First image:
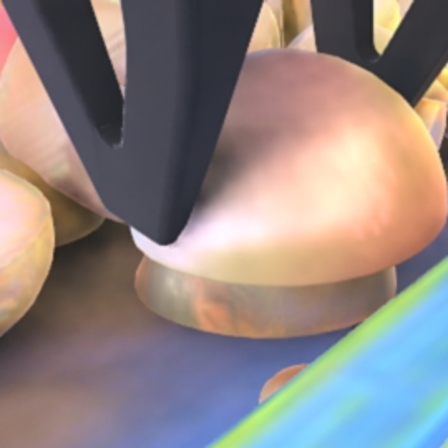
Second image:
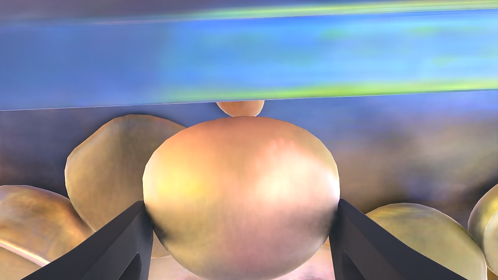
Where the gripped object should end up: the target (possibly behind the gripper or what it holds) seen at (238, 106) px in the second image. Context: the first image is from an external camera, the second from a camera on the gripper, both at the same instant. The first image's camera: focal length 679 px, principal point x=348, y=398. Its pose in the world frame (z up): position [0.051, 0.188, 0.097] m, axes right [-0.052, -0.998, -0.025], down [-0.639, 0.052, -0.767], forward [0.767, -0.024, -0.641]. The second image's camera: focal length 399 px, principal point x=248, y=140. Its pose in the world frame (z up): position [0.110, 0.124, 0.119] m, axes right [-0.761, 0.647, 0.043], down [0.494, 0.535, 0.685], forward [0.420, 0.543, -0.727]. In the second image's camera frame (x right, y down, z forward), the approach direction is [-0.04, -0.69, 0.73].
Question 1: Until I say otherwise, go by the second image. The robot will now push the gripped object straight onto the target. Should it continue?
Yes. It's lined up and straight, so guide it straight on.
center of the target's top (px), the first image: x=310, y=373
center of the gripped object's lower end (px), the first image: x=291, y=211
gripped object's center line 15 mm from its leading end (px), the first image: x=284, y=125
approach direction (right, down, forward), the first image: [0.02, 0.77, 0.64]
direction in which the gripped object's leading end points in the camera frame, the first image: [0.02, 0.78, 0.63]
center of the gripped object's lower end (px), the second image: x=242, y=188
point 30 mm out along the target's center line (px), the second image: x=240, y=169
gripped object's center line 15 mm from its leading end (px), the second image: x=243, y=233
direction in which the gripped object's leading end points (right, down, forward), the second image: [-0.03, -0.69, 0.72]
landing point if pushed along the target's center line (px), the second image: x=239, y=109
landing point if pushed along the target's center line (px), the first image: x=304, y=371
